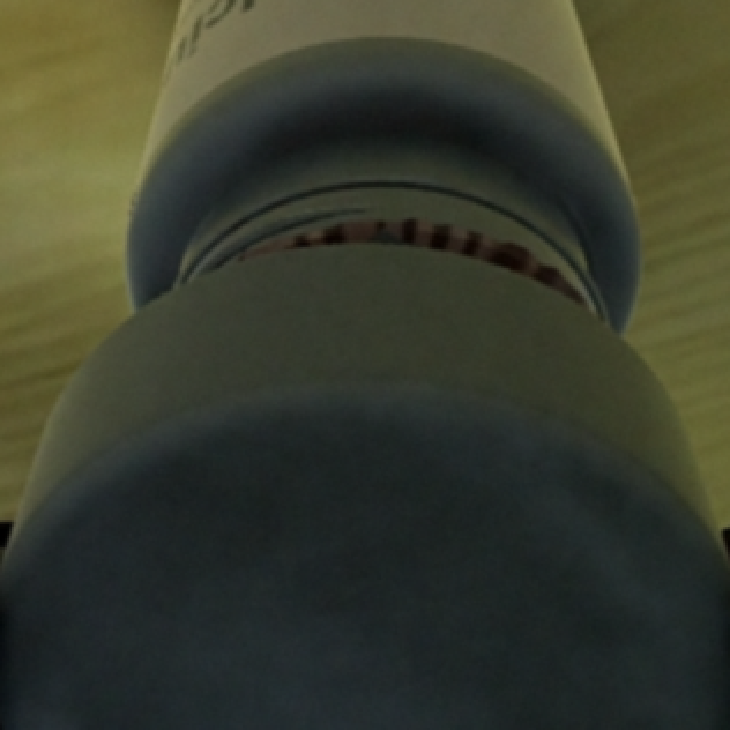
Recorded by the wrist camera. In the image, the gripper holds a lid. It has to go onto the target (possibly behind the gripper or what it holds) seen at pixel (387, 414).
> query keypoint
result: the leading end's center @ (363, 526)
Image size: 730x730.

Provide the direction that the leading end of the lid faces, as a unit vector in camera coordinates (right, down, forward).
[0.03, -0.44, 0.90]
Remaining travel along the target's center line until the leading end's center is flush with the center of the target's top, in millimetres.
14 mm
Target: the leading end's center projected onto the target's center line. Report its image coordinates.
(391, 542)
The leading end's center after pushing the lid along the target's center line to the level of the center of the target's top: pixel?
(362, 399)
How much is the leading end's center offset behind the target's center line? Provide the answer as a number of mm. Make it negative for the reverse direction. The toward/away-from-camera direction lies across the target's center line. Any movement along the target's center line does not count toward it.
-2
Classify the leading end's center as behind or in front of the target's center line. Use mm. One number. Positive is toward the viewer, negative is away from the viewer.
2
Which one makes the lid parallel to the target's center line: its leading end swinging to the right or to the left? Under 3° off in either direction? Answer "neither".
neither
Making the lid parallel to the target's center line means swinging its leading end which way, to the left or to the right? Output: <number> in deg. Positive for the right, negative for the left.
0
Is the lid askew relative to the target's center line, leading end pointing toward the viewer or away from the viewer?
away
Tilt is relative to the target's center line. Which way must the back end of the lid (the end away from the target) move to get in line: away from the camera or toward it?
Away from the camera
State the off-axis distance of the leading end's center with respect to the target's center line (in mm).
3 mm
